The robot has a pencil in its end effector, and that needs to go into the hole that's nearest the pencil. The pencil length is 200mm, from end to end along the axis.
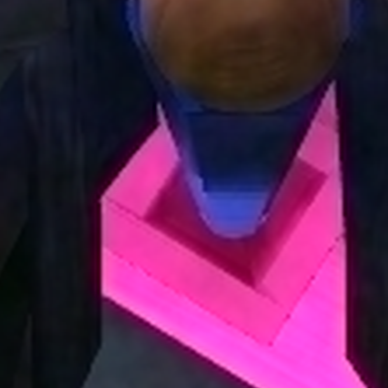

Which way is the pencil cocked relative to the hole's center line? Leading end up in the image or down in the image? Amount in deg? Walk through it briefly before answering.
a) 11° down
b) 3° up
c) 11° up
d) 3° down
Leading end at (234, 203)
50 mm back along its center line: (235, 183)
If it were straight, that would be at (253, 262)
The difference has a component of 77.6 px up in the image
At about 8.07 px/mm, that's 77.6 / 8.07 = 9.6 mm
Its back end leans asin(9.6 / 50) = 11° that way, so its leading end points down in the image
Final answer: a
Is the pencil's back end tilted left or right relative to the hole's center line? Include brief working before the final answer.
Leading end at (234, 203)
50 mm back along its center line: (235, 183)
If it were straight, that would be at (253, 262)
The difference has a component of 17.4 px left
At about 8.12 px/mm, that's 17.4 / 8.12 = 2.1 mm
Its back end leans asin(2.1 / 50) = 2° that way, so its leading end points right
Final answer: Left
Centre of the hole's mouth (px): (234, 197)
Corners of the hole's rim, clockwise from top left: (214, 108), (324, 177), (254, 286), (145, 218)
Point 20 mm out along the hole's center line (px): (241, 217)
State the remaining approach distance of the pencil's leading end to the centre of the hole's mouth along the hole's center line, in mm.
Can't tell exactly from nearly end-on: about 0 to 15 mm. A look from the side would help.
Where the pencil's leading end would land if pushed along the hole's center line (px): (233, 201)
